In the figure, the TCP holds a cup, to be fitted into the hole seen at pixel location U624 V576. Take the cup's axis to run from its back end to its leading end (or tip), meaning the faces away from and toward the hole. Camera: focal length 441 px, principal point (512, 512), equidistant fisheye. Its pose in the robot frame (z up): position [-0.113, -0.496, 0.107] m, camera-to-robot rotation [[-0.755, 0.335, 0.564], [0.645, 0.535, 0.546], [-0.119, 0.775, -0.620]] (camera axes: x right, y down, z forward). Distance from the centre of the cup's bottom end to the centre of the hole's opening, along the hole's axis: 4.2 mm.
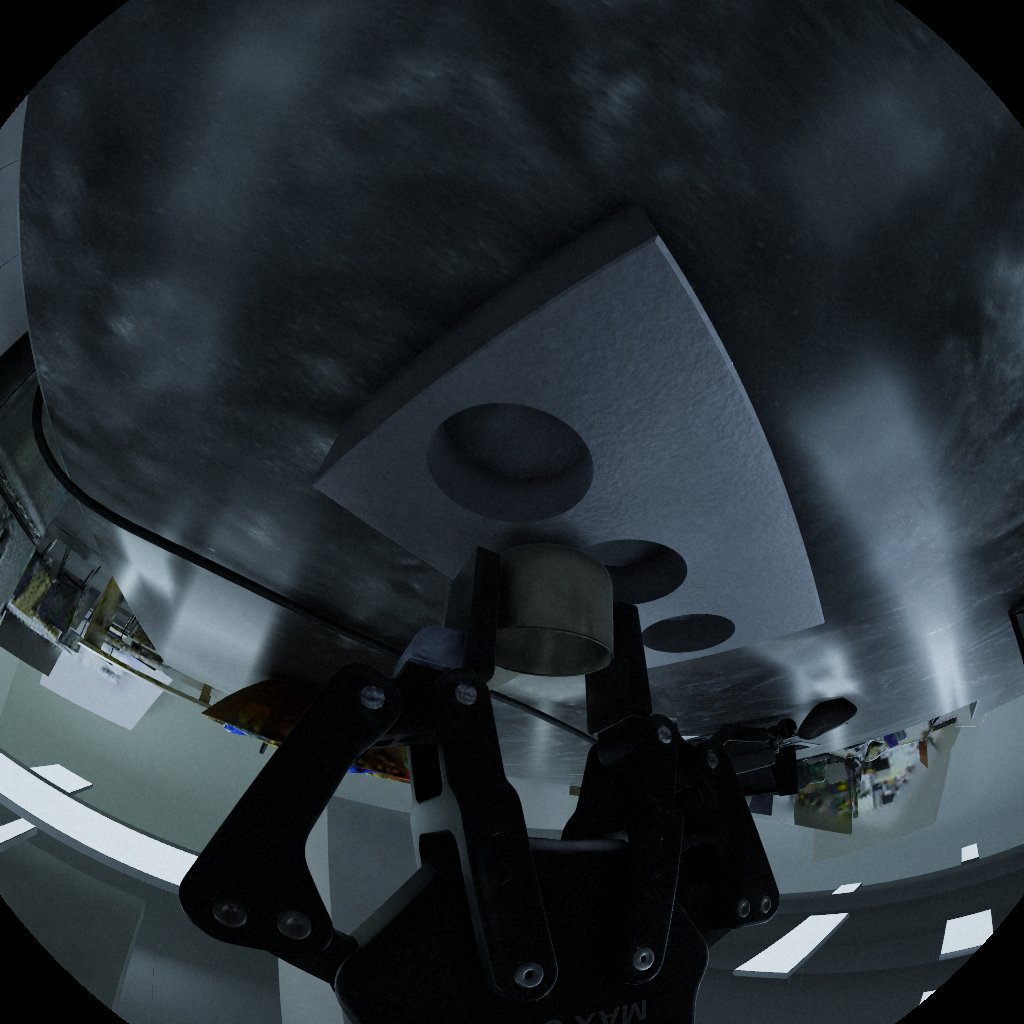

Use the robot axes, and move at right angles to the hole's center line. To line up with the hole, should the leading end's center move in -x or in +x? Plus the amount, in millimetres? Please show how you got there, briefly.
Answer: Move right ≈ 24.7 mm, along [-0.84, 0.55, 0.00]
Move away from the camera ≈ 8.3 mm, along [0.55, 0.84, 0.00]
x: 24.7 × -0.84 + 8.3 × 0.55 = -16.2 mm
So: -x, 16.2 mm
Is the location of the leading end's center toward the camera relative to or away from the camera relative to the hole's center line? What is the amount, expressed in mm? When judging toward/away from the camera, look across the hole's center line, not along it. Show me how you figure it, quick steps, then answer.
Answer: Leading end at (548, 572), hole at (624, 576)
Gap along the axis ≈ 4.2 mm
Pushed straight in, it lands at (549, 561)
Its miss has a component of 13.5 px toward the camera
Scale that way ≈ 1.63 px/mm
Offset = 13.5 / 1.63 = 8.3 mm
So: Toward, 8.3 mm
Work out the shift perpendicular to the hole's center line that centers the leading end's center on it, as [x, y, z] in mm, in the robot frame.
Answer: [-16.1, 20.5, 0.0]
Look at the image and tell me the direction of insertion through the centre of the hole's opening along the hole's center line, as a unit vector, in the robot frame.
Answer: [0.00, 0.00, -1.00]
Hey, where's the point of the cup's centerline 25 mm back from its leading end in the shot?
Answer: (541, 647)
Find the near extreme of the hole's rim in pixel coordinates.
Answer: (630, 539)
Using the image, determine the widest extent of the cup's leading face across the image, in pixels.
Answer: 116 px
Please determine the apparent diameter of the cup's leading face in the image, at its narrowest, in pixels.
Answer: 58 px
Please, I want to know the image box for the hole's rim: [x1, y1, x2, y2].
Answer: [561, 539, 687, 605]
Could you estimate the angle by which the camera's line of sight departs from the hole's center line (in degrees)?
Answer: 59 degrees
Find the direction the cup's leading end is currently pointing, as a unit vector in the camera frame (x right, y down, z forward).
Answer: [0.12, -0.79, 0.60]
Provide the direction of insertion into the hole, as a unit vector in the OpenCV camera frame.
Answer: [0.12, -0.78, 0.62]
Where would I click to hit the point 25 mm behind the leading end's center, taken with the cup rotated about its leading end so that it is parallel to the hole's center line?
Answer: (541, 646)
